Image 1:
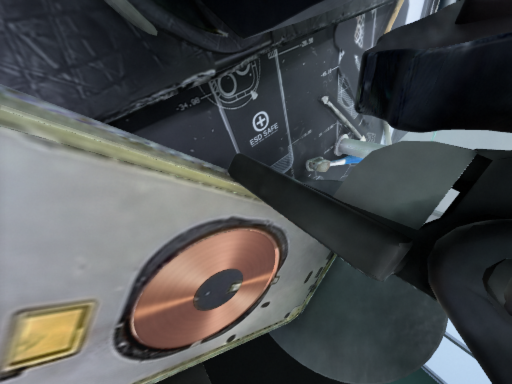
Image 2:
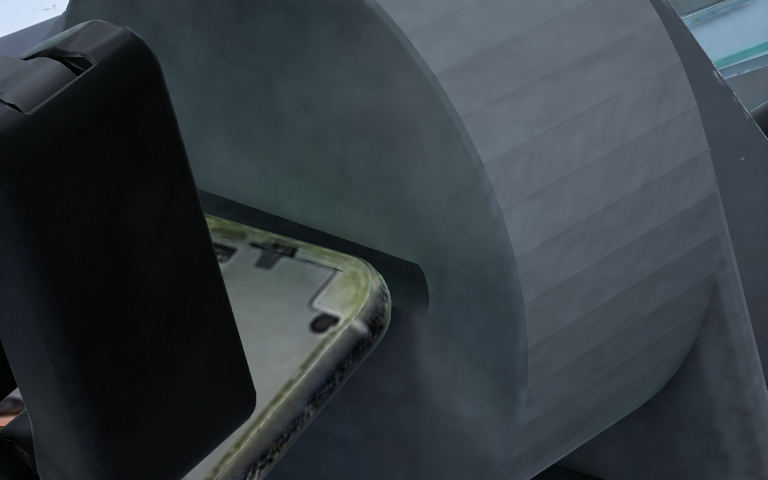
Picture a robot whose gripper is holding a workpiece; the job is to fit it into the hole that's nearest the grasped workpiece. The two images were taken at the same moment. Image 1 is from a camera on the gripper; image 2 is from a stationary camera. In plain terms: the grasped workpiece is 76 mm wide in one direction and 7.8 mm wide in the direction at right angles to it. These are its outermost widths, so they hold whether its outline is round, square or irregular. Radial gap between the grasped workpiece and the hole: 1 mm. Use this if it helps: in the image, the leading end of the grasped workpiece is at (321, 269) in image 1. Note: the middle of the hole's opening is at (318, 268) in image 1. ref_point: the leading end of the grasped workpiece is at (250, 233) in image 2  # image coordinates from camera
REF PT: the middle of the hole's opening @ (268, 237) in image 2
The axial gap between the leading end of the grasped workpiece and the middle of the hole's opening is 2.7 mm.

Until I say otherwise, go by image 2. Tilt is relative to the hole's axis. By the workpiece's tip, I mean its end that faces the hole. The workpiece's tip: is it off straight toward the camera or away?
Toward, by 5.6°.
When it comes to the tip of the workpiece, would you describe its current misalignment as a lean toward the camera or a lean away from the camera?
Toward
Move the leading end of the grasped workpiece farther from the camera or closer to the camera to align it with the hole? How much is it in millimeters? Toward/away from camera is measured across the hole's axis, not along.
0.6 mm closer
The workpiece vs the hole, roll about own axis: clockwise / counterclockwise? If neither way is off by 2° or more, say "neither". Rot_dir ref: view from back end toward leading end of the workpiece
neither
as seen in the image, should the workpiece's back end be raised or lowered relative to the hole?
it should be raised.
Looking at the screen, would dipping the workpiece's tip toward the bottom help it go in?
Yes
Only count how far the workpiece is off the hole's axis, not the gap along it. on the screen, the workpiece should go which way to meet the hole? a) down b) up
a
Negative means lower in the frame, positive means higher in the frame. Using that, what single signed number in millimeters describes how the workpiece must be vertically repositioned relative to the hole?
-1.9 mm
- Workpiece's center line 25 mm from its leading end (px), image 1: (299, 272)
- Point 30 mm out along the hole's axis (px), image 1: (308, 281)
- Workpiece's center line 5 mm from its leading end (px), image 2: (232, 252)
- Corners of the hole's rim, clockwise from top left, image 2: (124, 163), (425, 266), (431, 320), (133, 211)
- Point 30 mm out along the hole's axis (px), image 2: (135, 304)
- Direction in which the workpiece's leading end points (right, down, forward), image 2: [0.58, -0.65, 0.49]
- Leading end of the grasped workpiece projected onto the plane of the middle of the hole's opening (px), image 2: (261, 227)
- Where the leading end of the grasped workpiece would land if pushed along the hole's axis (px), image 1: (321, 268)
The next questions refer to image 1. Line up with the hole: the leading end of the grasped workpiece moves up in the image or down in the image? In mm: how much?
0.5 mm down
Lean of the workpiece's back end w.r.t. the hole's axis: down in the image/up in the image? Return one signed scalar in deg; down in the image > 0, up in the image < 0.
-5.9
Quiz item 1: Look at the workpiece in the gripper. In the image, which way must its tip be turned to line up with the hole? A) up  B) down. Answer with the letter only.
A
